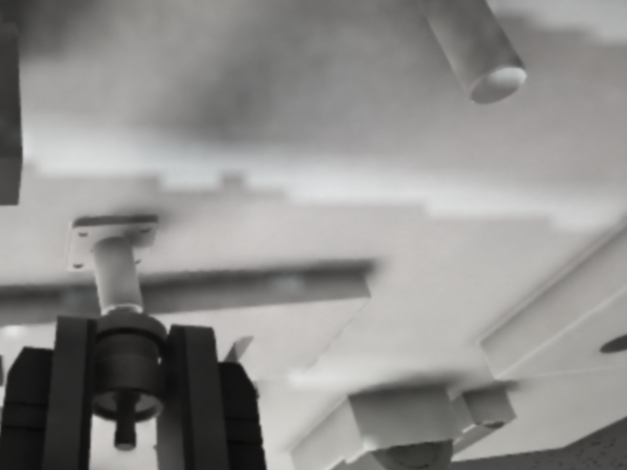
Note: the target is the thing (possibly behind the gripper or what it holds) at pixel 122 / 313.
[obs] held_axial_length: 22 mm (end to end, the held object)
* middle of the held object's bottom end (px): (127, 332)
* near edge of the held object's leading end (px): (124, 310)
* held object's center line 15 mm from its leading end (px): (125, 407)
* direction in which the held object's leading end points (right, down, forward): [0.03, -0.79, 0.61]
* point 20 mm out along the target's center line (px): (140, 411)
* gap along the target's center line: 7.2 mm
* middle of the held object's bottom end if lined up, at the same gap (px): (128, 346)
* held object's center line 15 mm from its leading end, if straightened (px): (141, 410)
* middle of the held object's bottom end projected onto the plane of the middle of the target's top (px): (120, 297)
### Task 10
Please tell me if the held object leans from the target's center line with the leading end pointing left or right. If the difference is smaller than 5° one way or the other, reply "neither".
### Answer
right
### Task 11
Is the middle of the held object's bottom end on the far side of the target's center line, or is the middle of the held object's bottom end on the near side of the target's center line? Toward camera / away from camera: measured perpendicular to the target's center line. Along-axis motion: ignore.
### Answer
near side
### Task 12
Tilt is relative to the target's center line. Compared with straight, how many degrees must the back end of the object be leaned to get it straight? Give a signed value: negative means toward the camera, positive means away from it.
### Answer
+7°
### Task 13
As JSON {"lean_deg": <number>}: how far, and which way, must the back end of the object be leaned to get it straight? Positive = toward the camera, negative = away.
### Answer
{"lean_deg": -7}
